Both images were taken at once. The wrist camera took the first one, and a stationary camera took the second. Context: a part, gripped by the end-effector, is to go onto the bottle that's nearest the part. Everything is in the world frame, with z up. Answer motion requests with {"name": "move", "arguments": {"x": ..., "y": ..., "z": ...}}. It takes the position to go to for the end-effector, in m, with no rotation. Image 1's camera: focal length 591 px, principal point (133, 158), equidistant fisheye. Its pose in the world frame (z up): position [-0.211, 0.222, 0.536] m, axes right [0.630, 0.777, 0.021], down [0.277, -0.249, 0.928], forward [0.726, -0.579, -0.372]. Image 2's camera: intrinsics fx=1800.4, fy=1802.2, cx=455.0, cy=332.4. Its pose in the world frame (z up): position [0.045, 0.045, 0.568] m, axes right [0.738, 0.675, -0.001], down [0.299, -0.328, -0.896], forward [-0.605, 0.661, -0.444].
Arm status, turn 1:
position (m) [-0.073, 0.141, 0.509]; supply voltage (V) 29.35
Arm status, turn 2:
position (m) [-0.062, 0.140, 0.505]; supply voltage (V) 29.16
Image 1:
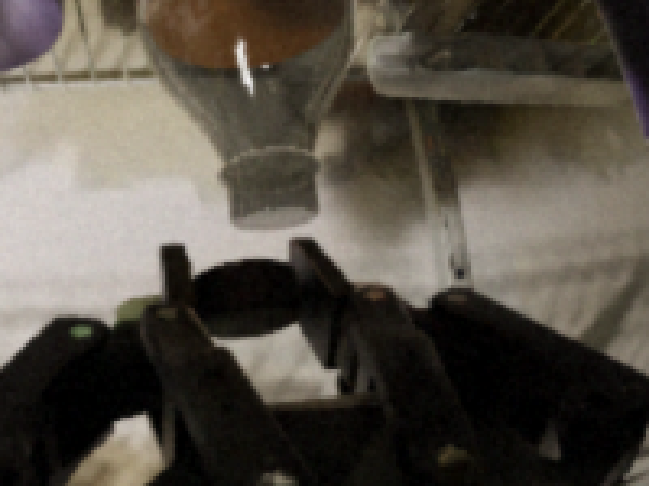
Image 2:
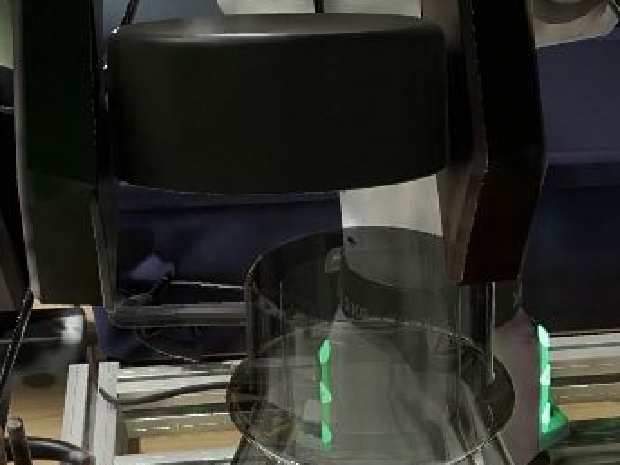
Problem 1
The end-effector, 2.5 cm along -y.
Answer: {"name": "move", "arguments": {"x": -0.062, "y": 0.115, "z": 0.505}}

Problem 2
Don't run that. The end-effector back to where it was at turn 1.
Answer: {"name": "move", "arguments": {"x": -0.073, "y": 0.141, "z": 0.509}}
